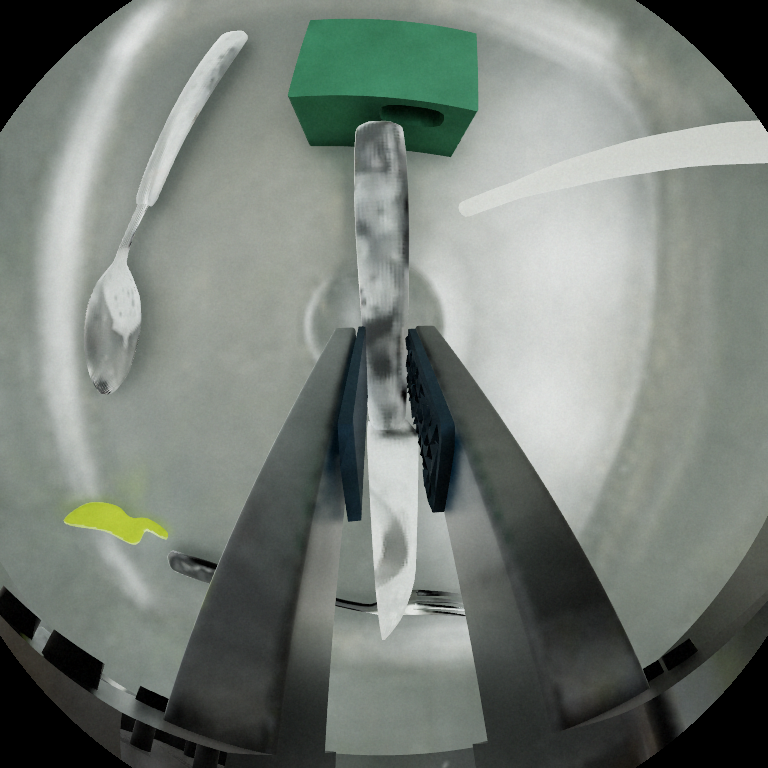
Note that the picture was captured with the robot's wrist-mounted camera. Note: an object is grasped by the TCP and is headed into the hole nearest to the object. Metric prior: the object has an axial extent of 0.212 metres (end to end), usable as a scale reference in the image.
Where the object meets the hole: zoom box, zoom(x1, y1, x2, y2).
zoom(260, 80, 480, 300)
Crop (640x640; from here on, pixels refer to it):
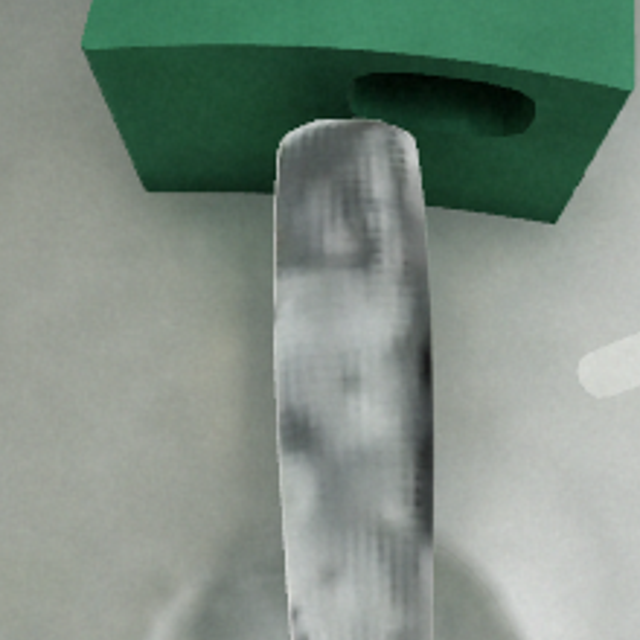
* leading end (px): [347, 128]
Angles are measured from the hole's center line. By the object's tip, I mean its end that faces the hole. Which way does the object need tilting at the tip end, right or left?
Right
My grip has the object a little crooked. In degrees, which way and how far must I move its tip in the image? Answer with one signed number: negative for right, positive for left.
-6°
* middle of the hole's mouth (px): [441, 105]
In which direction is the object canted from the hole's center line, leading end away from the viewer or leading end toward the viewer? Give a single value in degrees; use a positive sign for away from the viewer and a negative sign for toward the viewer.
4
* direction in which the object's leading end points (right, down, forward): [-0.02, -0.98, -0.19]
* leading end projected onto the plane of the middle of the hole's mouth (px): [349, 107]
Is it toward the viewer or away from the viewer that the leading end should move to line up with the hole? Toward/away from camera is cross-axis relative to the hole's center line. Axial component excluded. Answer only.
toward
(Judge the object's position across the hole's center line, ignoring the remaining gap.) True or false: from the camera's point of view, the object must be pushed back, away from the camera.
False
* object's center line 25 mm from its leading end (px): [352, 309]
